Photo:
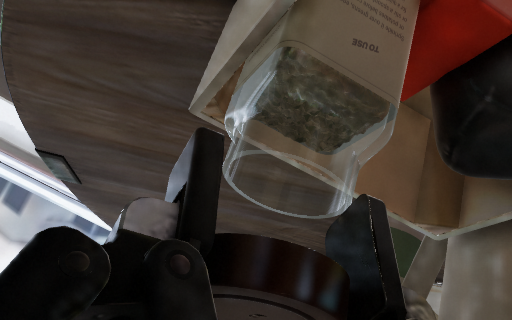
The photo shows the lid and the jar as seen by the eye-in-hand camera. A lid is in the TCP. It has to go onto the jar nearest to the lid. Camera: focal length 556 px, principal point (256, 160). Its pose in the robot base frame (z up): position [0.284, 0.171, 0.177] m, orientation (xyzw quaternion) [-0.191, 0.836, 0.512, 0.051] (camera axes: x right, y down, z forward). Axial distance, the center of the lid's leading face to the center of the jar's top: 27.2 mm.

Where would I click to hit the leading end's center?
(263, 269)
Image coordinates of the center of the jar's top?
(285, 187)
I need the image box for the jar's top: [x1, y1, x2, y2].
[222, 149, 352, 218]
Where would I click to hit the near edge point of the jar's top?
(295, 155)
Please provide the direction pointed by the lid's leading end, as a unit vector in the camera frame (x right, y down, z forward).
[0.17, -0.85, 0.50]
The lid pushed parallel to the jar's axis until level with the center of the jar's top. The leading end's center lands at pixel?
(290, 178)
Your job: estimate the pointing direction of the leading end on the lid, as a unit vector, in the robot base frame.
[0.10, 0.05, -0.99]
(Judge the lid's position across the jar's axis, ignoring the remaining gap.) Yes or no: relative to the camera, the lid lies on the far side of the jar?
No
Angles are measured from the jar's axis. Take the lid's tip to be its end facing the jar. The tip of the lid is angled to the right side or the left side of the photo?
It is angled to the left side.
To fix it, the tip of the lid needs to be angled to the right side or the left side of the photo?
It needs to be angled to the right side.
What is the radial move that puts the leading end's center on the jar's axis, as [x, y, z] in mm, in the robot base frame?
[-0.7, 5.8, 0.0]
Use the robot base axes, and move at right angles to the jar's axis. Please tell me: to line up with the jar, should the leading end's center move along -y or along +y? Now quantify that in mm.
+y, 5.8 mm
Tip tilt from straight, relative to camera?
2° away from the camera.
